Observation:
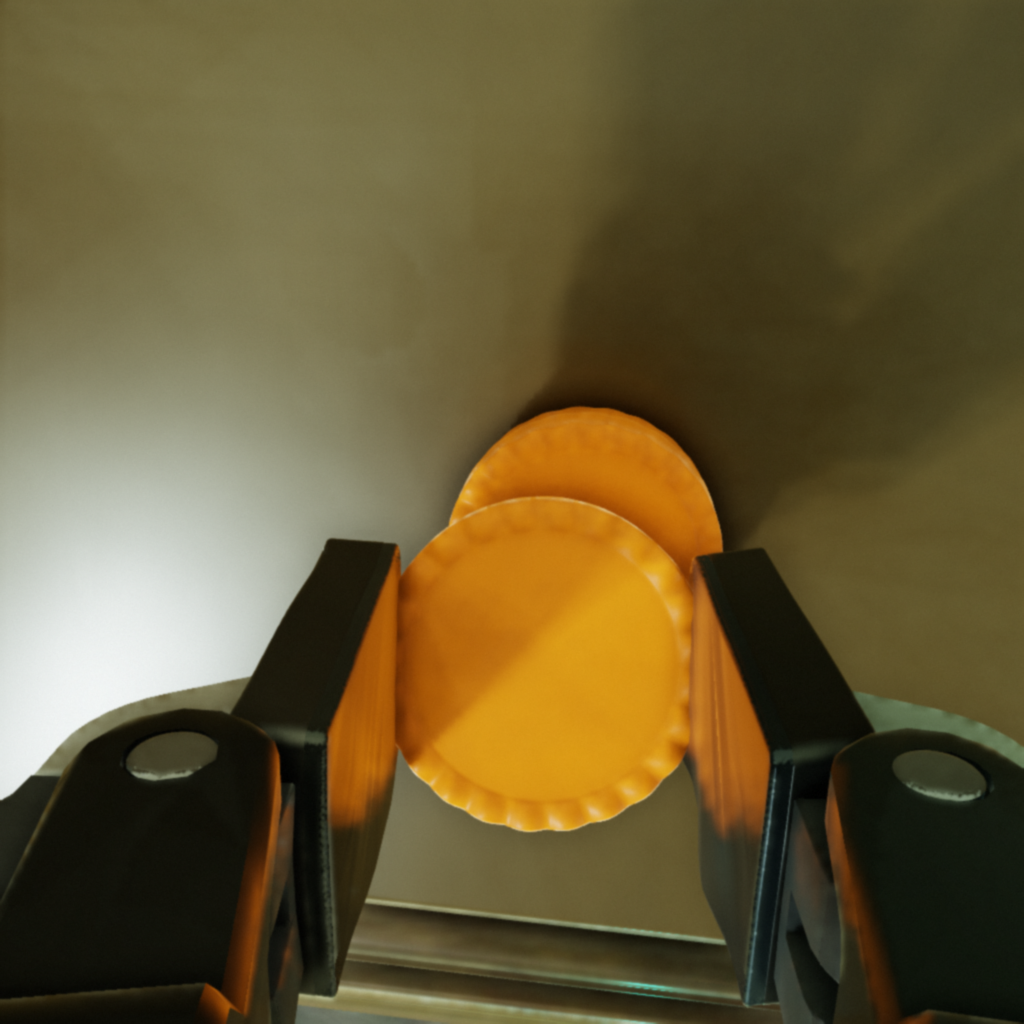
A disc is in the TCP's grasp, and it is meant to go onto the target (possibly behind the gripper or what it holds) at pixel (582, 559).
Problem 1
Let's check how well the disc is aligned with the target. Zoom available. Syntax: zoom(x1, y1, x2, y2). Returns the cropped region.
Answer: zoom(230, 360, 820, 950)
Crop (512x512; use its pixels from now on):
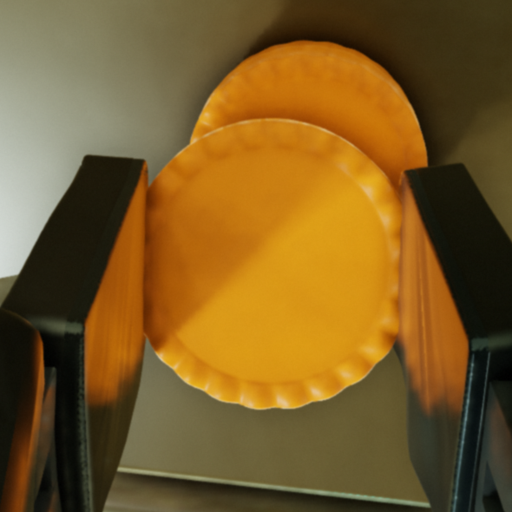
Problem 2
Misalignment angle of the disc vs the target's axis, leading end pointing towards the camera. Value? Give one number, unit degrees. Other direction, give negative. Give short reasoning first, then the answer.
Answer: If it were straight, the disc would be seen about 26° from end-on
It's seen about 12° from end-on
Its tail end leans 26 - 12 = 14° towards the camera, so its leading end points away from the camera
Answer: -14
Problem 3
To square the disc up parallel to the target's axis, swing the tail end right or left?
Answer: Left
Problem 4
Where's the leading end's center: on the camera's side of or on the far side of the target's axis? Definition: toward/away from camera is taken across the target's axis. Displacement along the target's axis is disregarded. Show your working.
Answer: Leading end at (270, 255), target at (306, 173)
Gap along the axis ≈ 17.5 mm
Pushed straight on, it lands at (278, 197)
Its miss has a component of 27.3 px away from the camera
Scale that way ≈ 6.96 px/mm
Offset = 27.3 / 6.96 = 3.9 mm
Answer: Far side
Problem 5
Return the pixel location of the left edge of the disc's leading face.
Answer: (134, 241)
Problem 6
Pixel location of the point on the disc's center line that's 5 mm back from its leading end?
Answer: (271, 264)
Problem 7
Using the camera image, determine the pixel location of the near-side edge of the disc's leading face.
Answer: (282, 118)
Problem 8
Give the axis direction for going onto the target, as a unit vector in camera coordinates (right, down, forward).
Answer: [0.09, -0.31, 0.95]
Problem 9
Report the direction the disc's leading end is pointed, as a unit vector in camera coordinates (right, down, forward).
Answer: [0.02, -0.07, 1.00]
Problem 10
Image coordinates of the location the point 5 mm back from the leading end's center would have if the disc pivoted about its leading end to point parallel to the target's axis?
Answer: (267, 274)
